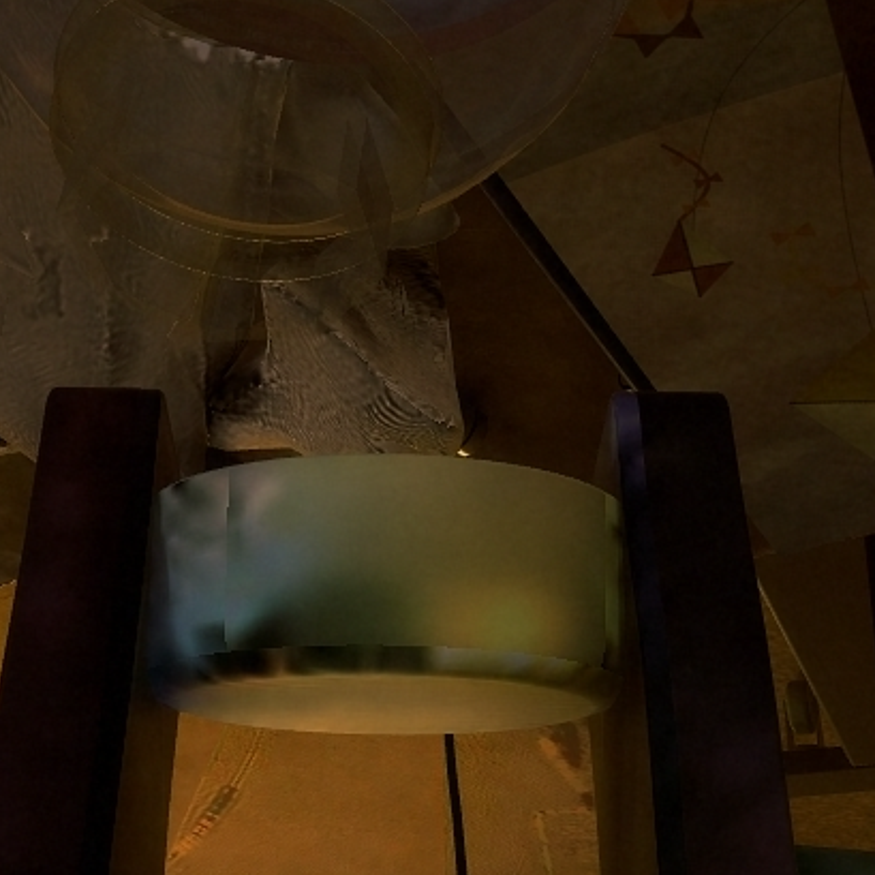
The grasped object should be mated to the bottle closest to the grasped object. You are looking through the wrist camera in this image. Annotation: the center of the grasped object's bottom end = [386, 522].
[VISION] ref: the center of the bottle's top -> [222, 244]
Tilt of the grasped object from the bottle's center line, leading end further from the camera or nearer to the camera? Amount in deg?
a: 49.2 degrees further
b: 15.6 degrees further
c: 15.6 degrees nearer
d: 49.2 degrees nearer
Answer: c
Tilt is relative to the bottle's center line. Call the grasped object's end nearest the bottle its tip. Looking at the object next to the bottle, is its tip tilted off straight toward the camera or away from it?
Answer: Its tip is tilted off toward the camera.
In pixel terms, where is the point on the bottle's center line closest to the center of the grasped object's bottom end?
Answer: [159, 540]
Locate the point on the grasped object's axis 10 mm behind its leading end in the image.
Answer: [384, 690]
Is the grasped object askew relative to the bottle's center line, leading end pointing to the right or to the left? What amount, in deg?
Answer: Left, 6.8 degrees
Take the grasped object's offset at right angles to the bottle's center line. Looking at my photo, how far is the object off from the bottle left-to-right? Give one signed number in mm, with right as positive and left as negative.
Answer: +13.6 mm
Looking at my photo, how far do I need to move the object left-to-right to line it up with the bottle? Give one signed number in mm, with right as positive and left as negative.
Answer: -13.6 mm
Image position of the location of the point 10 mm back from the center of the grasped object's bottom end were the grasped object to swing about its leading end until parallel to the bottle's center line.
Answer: [369, 674]
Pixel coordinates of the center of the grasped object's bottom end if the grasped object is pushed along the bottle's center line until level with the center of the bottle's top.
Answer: [421, 217]
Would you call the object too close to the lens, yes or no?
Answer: Yes
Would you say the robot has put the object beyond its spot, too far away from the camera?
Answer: No
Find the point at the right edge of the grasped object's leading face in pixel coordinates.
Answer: [623, 532]
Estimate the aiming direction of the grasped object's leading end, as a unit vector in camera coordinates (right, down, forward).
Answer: [0.01, -0.94, 0.33]
